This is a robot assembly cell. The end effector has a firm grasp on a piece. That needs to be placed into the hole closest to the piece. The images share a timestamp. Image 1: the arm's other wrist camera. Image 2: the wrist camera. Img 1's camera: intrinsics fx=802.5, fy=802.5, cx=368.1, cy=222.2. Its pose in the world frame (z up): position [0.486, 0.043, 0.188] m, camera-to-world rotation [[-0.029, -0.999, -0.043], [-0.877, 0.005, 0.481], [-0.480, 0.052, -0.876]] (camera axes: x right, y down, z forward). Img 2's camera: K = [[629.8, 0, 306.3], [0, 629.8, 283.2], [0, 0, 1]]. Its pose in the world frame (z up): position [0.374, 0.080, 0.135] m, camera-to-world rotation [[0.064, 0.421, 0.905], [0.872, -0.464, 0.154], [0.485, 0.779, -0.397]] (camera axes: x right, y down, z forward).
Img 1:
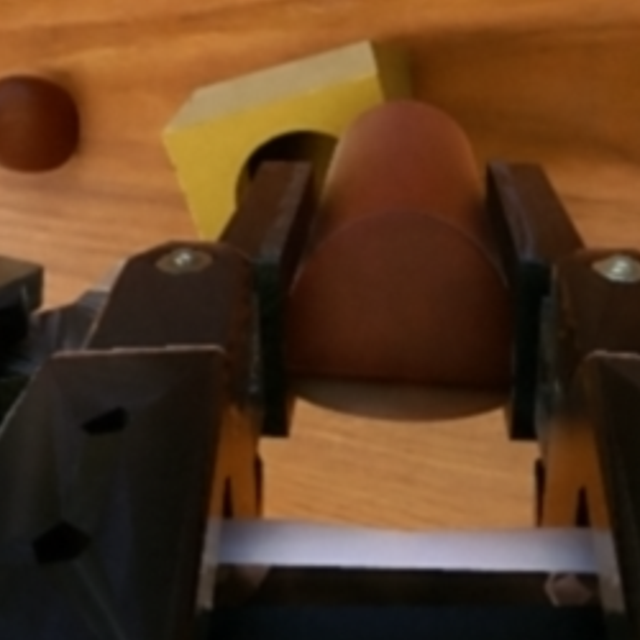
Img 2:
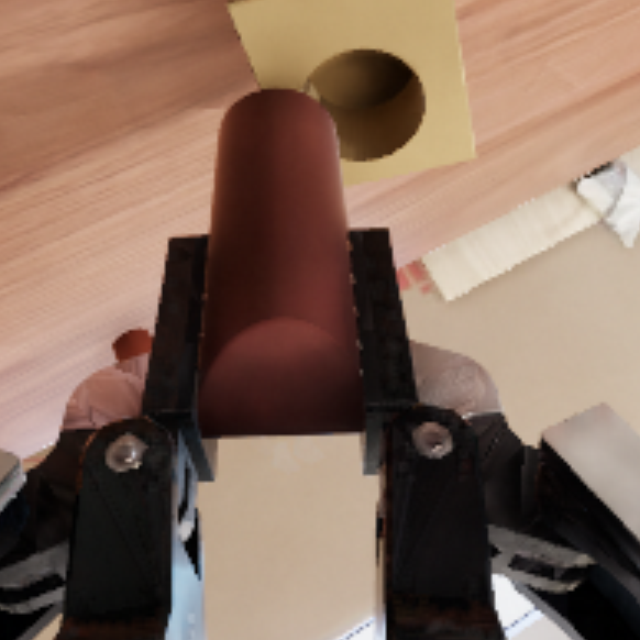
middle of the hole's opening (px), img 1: (306, 199)
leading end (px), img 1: (403, 169)
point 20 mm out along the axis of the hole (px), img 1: (302, 237)
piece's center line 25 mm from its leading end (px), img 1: (402, 212)
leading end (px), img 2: (277, 140)
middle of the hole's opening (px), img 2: (361, 109)
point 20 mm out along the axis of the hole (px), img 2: (363, 163)
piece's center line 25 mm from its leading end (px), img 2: (279, 212)
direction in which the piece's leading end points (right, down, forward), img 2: [-0.04, -0.73, 0.68]
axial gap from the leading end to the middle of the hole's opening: 2.1 mm
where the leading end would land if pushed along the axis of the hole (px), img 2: (278, 135)
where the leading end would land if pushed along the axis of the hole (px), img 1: (402, 166)
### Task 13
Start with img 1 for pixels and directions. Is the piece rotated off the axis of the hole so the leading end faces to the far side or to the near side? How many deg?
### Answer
1° to the far side
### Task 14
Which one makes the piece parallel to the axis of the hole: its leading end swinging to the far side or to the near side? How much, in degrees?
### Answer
1° to the near side
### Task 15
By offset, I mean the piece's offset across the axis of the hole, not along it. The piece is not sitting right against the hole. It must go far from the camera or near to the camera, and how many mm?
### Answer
Far from the camera, by 5.5 mm.
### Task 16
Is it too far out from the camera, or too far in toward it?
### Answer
Too far in toward the camera, 5.5 mm.
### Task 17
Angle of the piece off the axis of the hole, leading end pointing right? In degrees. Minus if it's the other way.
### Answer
5
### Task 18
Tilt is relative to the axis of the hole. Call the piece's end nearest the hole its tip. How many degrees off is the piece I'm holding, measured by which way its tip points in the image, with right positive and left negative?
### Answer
5°
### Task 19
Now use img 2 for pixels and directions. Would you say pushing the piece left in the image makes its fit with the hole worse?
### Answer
Yes
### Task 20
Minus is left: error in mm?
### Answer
-18.4 mm
